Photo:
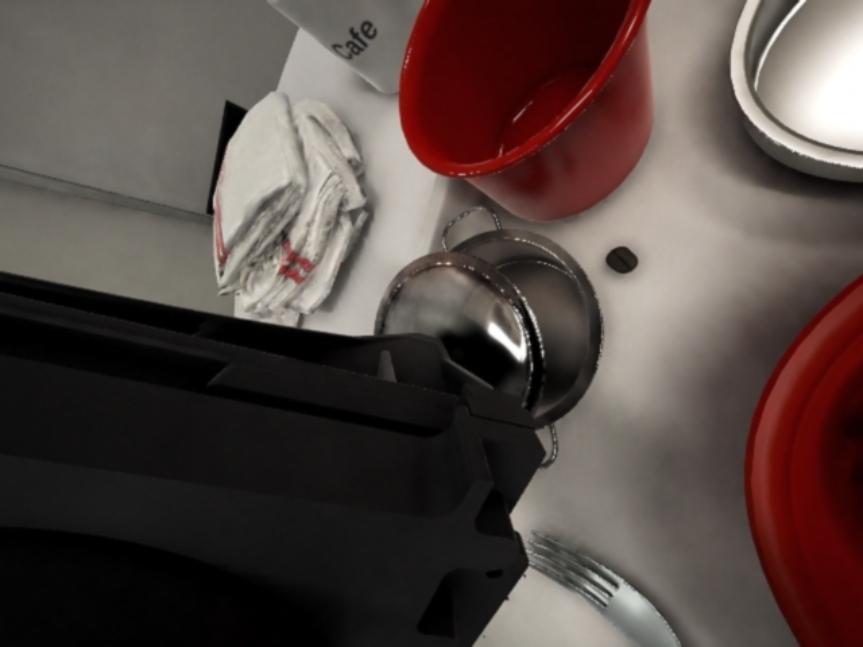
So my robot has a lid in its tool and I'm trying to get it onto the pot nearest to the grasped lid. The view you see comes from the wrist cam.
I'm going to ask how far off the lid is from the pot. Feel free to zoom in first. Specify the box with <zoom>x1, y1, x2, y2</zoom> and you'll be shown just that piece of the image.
<zoom>260, 120, 710, 570</zoom>
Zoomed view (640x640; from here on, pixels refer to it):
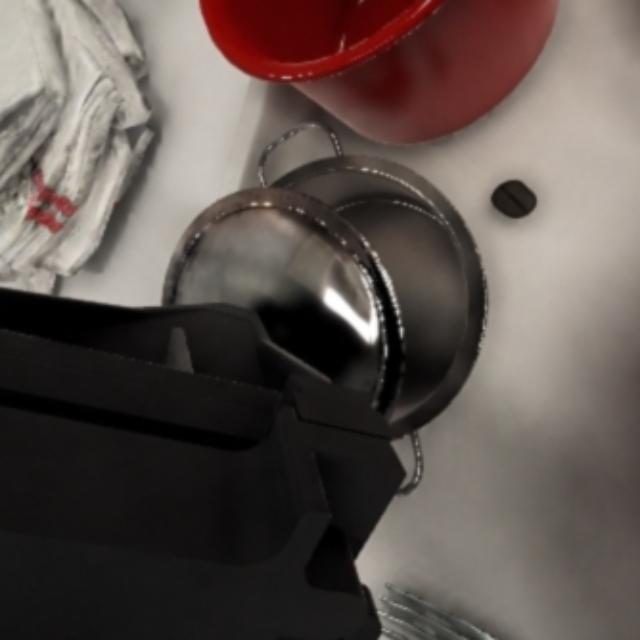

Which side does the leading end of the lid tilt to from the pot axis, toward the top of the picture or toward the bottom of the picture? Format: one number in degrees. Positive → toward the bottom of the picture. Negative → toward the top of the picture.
-7

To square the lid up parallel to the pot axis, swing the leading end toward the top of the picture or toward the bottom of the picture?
Down

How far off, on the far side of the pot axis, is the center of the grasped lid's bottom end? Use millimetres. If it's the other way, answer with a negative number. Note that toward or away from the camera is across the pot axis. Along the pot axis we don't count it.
16.7

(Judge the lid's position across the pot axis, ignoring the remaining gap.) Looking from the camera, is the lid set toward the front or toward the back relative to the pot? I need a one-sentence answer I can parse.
It is set toward the back.

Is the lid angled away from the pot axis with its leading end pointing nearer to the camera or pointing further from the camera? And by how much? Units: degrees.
Further, 1°

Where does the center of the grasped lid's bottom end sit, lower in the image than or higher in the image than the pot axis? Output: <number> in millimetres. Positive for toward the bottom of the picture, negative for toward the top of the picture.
9.7

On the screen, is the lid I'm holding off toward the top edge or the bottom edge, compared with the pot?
bottom
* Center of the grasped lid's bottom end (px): (261, 333)
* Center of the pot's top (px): (324, 300)
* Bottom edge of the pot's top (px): (336, 447)
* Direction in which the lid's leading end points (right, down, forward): [0.60, -0.10, 0.79]
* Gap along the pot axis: 15.3 mm
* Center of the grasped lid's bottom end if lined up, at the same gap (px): (301, 300)
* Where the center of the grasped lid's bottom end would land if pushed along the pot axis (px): (285, 330)
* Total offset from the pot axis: 19.3 mm
